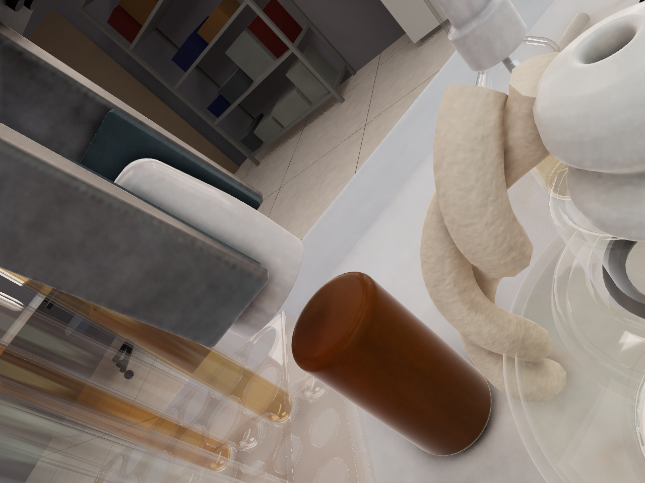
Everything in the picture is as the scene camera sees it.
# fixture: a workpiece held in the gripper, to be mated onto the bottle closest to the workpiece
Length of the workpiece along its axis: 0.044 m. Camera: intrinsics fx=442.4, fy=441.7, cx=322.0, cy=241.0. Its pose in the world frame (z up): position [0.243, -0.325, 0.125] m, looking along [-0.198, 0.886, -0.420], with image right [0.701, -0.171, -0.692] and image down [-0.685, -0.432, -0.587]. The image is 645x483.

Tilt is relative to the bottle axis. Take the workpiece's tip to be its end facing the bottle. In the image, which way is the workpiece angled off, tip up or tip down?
Tip up
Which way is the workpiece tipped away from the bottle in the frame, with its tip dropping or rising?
rising
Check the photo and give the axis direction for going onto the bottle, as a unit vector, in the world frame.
[0.00, 0.00, -1.00]
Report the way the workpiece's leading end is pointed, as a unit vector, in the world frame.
[0.11, -0.01, -0.99]
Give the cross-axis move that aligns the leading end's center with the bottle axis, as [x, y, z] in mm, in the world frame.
[3.5, -0.8, 0.0]
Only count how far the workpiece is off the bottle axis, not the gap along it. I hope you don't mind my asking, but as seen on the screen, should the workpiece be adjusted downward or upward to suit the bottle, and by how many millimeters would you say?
Upward, 3.0 mm
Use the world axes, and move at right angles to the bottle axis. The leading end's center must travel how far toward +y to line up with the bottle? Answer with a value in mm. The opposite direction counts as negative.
-0.8
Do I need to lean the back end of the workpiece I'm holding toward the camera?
Yes.
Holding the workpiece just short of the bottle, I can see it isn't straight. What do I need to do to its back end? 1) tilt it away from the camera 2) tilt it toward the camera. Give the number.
2
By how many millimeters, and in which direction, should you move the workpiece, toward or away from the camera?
2.0 mm toward the camera
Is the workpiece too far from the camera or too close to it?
Too far from the camera, by 2.0 mm.
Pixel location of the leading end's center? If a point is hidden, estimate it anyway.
(269, 286)
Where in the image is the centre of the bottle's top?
(326, 314)
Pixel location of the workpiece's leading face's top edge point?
(298, 238)
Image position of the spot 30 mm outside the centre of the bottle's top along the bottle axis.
(243, 252)
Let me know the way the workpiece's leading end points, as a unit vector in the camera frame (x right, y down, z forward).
[0.77, 0.51, 0.38]
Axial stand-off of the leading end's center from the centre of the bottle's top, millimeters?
18.0 mm
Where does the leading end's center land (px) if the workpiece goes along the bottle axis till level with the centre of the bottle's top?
(317, 321)
